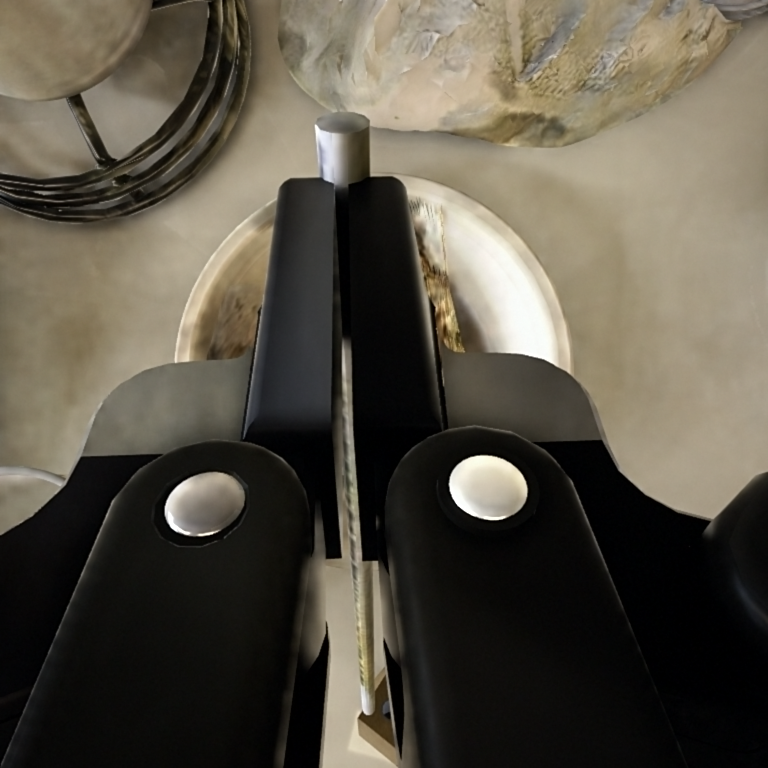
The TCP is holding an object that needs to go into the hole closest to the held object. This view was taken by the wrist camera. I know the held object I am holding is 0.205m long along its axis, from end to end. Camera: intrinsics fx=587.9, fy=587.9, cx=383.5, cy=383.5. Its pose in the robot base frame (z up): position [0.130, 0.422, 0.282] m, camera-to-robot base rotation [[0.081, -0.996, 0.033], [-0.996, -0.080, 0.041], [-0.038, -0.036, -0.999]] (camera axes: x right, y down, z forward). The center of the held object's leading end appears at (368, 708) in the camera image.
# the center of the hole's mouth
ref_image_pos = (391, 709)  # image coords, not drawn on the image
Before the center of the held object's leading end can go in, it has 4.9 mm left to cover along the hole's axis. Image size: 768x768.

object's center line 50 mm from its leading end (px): (366, 657)
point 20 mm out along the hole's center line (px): (392, 697)
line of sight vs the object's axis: 15°
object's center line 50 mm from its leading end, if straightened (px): (368, 674)
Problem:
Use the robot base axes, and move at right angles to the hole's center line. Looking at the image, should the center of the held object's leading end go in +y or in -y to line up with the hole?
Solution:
-y
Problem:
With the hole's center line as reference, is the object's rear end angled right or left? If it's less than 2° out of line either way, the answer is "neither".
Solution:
neither
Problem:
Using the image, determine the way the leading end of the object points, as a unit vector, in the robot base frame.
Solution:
[-0.67, -0.02, -0.74]
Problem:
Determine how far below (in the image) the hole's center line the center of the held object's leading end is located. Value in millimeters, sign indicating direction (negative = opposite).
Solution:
0.5
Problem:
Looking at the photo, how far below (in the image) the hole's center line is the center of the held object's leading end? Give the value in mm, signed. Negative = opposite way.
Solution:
0.5
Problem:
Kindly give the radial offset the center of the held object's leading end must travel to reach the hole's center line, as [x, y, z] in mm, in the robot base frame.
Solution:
[0.9, -8.0, -0.7]
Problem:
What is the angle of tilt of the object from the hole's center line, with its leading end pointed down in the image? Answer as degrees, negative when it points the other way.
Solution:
5
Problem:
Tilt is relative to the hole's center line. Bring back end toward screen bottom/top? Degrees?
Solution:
Toward screen bottom, 5°
